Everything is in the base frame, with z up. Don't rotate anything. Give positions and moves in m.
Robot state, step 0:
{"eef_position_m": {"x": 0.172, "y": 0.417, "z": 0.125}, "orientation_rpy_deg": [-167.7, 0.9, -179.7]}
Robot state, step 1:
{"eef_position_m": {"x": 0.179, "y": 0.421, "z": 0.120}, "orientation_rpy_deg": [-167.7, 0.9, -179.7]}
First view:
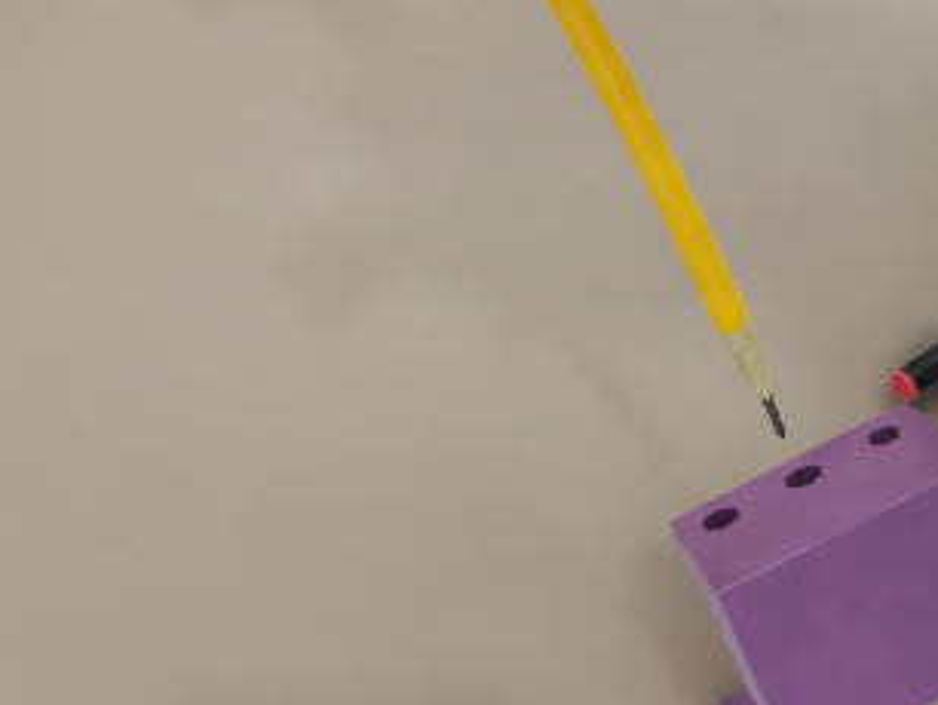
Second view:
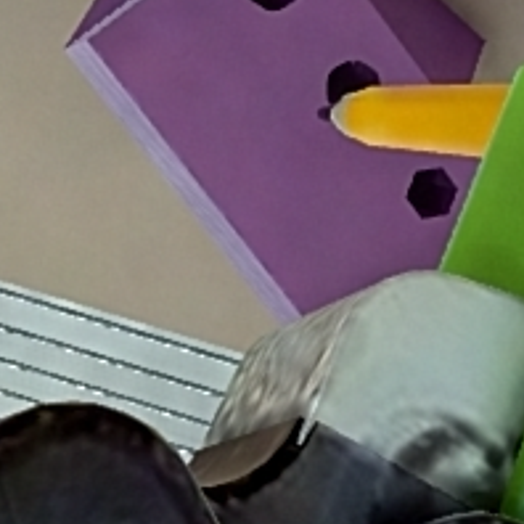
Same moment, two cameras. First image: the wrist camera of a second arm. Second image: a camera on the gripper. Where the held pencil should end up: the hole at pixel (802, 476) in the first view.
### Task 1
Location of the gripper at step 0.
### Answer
{"x": 0.172, "y": 0.417, "z": 0.125}
